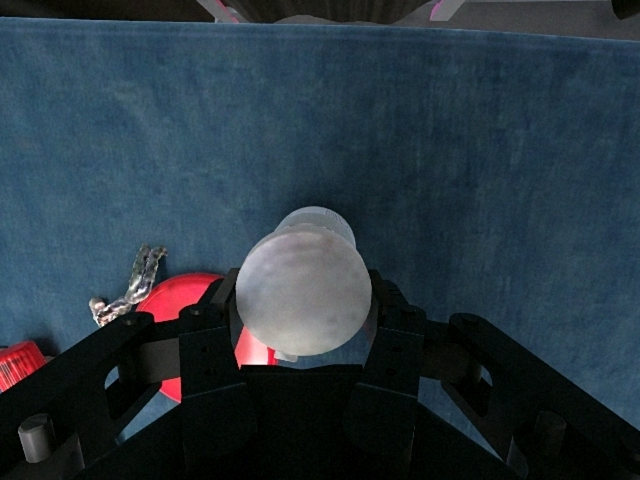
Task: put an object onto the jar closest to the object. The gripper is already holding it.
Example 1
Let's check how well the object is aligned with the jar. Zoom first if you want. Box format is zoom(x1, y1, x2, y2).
zoom(180, 130, 430, 380)
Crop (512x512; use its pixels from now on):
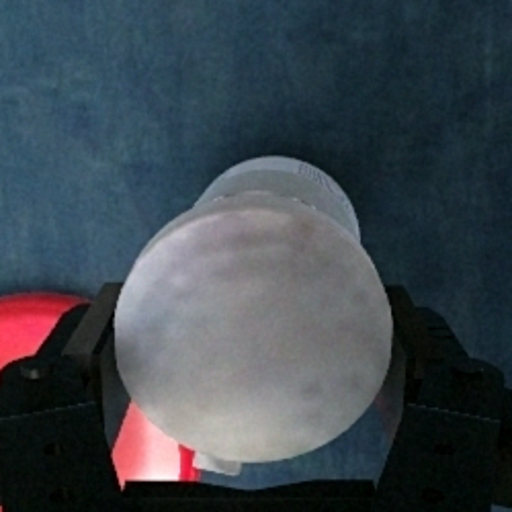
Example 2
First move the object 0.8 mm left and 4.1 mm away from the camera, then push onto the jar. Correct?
Not yet. Tilt the object's back end 6° left, pivoting on its leading end. Then make that move, and guide it straight on.
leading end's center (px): x=254, y=320
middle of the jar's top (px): x=259, y=290
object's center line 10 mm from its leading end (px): x=254, y=343
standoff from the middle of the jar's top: 25.3 mm
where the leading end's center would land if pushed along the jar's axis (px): x=267, y=276
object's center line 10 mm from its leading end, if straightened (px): x=248, y=342
